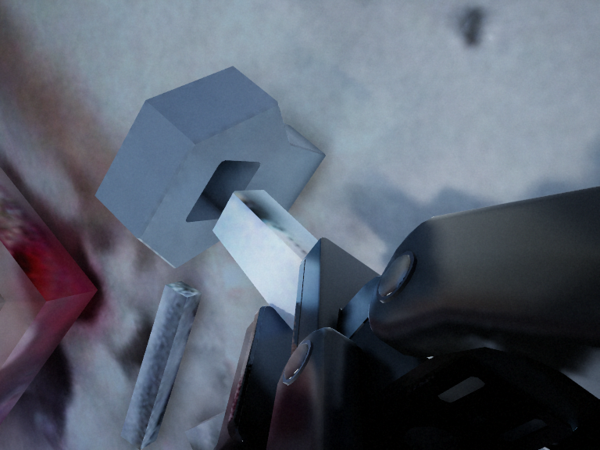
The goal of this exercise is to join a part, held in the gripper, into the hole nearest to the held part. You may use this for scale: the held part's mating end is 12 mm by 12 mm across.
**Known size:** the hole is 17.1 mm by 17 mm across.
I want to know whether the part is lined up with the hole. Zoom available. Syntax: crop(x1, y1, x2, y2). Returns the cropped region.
crop(140, 90, 350, 300)
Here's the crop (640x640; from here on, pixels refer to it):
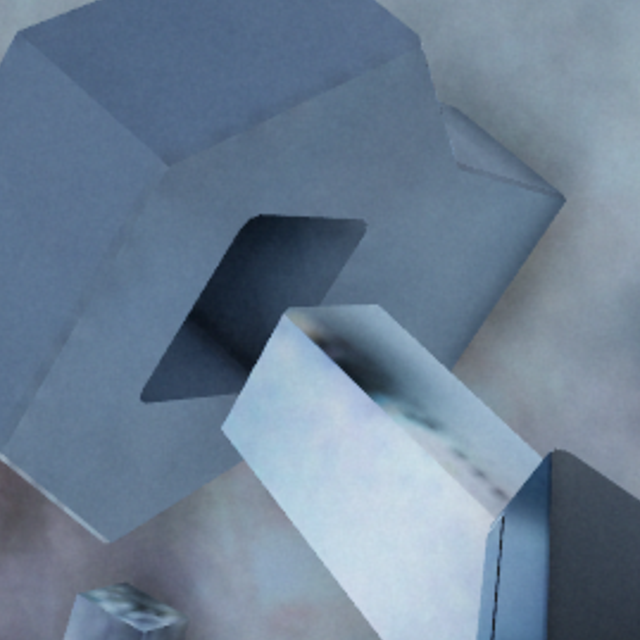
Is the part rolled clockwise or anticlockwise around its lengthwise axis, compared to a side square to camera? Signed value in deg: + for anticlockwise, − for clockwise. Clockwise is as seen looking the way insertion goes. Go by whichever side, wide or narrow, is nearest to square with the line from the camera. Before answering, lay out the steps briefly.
Across its leading end, its midline runs from x=262, y=415 to x=335, y=304
Square to the camera, that would run from x=242, y=410 to x=353, y=311
So it's rolled about 30° anticlockwise
Answer: 30
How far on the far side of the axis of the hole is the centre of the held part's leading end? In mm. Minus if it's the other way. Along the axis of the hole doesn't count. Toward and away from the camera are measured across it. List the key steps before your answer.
Leading end at x=298, y=361, hole at x=257, y=309
Gap along the axis ≈ 6.7 mm
Pushed straight in, it lands at x=236, y=304
Its miss has a component of 18.8 px nearer to the camera
Scale that way ≈ 5.95 px/mm
Offset = 18.8 / 5.95 = 3.2 mm
Answer: -3.2
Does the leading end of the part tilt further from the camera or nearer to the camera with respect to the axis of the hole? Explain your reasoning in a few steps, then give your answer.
Leading end at x=298, y=361
20 mm back along its center line: x=474, y=556
If it were straight, that would be at x=496, y=541
The difference has a component of 4.6 px nearer to the camera
At about 3.83 px/mm, that's 4.6 / 3.83 = 1.2 mm
Its back end leans asin(1.2 / 20) = 3° that way, so its leading end points further from the camera
Answer: Further
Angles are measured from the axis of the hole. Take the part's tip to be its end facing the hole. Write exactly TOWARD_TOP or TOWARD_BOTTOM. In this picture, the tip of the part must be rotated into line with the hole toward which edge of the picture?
TOWARD_BOTTOM
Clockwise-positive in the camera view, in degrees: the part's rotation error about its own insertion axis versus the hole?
-4°
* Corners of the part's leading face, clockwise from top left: x=280, y=306, x=385, y=303, x=314, y=410, x=206, y=421
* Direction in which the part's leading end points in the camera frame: [-0.64, -0.67, 0.37]
